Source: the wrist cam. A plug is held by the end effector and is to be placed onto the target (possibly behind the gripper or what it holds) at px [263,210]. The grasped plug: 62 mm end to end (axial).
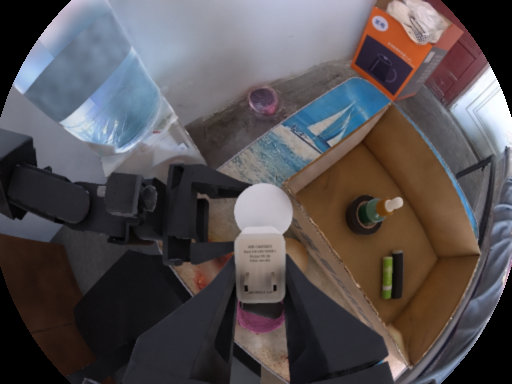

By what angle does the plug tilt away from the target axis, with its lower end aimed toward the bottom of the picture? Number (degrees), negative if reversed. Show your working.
Lower end at [260, 251]
50 mm back along its center line: [260, 271]
If it were straight, that would be at [259, 256]
The difference has a component of 15.9 px toward the bottom of the picture
At about 1.95 px/mm, that's 15.9 / 1.95 = 8.2 mm
Its upper end leans asin(8.2 / 50) = 9° that way, so its lower end points toward the top of the picture
So: -9

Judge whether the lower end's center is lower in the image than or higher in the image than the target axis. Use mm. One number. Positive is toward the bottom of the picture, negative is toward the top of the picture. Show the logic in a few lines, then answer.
Lower end at [260, 251], target at [263, 210]
Gap along the axis ≈ 11.5 mm
Pushed straight on, it lands at [260, 251]
Its miss has a component of 40.3 px toward the bottom of the picture
Scale that way ≈ 1.19 px/mm
Offset = 40.3 / 1.19 = 33.9 mm
So: 33.9

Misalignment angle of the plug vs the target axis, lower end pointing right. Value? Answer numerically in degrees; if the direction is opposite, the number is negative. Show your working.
Lower end at [260, 251]
50 mm back along its center line: [260, 271]
If it were straight, that would be at [259, 256]
The difference has a component of 0.6 px right
At about 2.01 px/mm, that's 0.6 / 2.01 = 0.3 mm
Its upper end leans asin(0.3 / 50) = 0° that way
So: 0

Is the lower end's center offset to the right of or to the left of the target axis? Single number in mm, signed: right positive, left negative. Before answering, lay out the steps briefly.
Lower end at [260, 251], target at [263, 210]
Gap along the axis ≈ 11.5 mm
Pushed straight on, it lands at [260, 251]
Its miss has a component of 3.4 px left
Scale that way ≈ 1.2 px/mm
Offset = 3.4 / 1.2 = 2.8 mm
So: -2.8
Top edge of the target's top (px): [263, 182]
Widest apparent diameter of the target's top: 58 px
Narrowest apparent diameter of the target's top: 57 px
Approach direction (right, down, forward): [0.03, 0.27, 0.96]
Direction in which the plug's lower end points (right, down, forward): [0.02, 0.11, 0.99]
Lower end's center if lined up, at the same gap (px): [263, 208]
